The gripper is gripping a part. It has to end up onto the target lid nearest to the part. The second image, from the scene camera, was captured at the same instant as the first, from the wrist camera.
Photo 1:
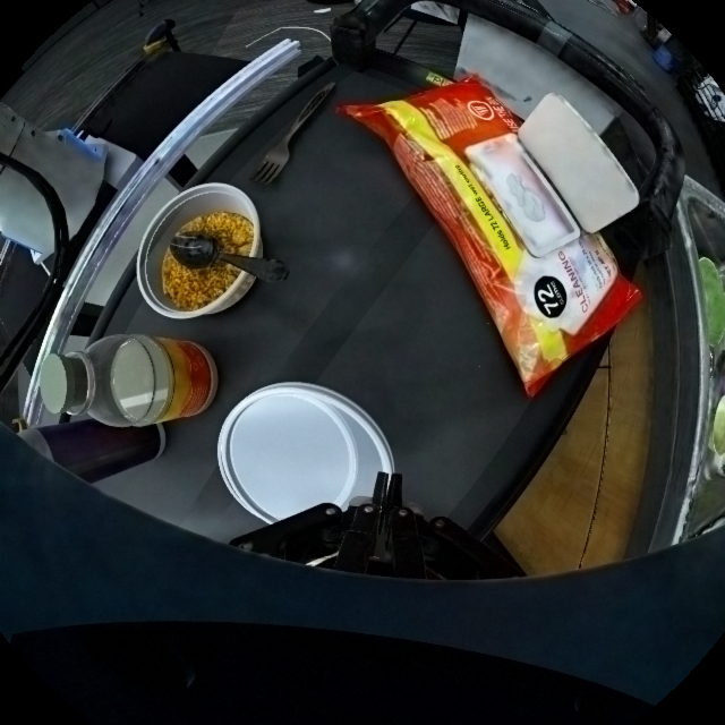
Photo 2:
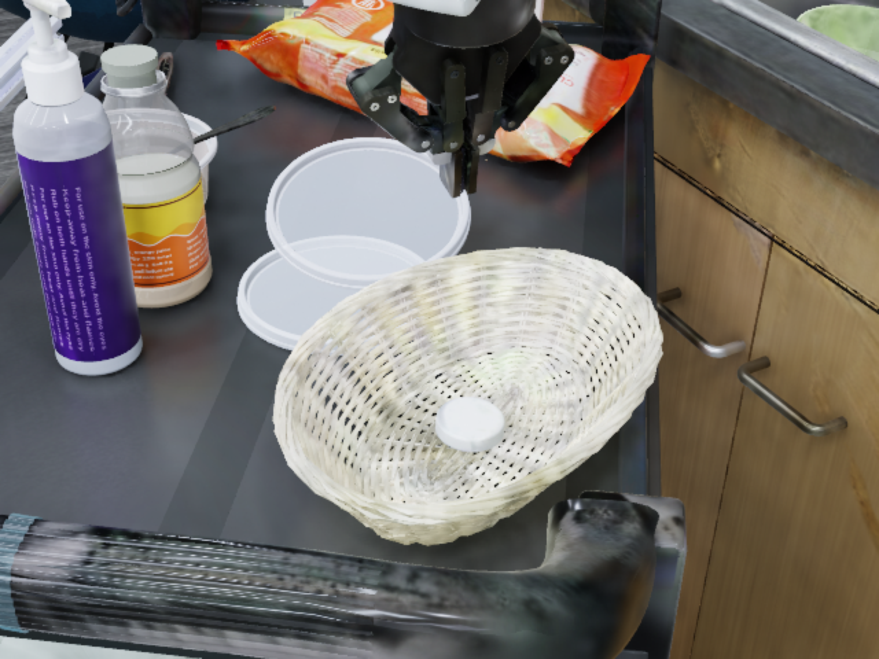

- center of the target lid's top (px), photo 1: (283, 461)
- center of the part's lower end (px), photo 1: (303, 468)
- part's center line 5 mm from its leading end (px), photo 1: (301, 471)
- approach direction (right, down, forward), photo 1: [0.01, 0.03, 1.00]
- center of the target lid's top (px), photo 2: (338, 285)
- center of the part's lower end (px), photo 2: (368, 214)
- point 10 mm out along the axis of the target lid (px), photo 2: (337, 270)
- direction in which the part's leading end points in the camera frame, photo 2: [-0.03, 0.64, 0.77]
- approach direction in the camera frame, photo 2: [-0.01, 0.82, 0.57]
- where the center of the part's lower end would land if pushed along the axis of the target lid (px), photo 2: (370, 268)
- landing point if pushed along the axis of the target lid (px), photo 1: (313, 453)
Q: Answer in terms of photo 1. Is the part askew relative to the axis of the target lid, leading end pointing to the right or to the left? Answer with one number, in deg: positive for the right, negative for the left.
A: 7
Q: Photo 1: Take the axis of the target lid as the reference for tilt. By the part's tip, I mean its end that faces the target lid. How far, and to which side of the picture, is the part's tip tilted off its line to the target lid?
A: 7° to the right
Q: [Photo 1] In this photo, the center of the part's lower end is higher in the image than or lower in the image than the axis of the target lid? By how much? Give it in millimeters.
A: 7.8 mm higher
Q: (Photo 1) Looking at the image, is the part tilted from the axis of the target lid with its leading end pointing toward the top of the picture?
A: yes
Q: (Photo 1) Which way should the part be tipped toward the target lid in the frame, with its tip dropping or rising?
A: dropping
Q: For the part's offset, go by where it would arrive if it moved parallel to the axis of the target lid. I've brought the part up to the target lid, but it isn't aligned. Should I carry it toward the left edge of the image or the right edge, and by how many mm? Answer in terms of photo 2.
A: The left edge, 19.1 mm
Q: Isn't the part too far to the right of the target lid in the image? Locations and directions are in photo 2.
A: Yes
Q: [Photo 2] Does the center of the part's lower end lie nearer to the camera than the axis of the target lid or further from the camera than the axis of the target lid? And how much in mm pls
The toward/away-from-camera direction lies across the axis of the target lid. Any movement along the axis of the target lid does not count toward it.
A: 17.4 mm further
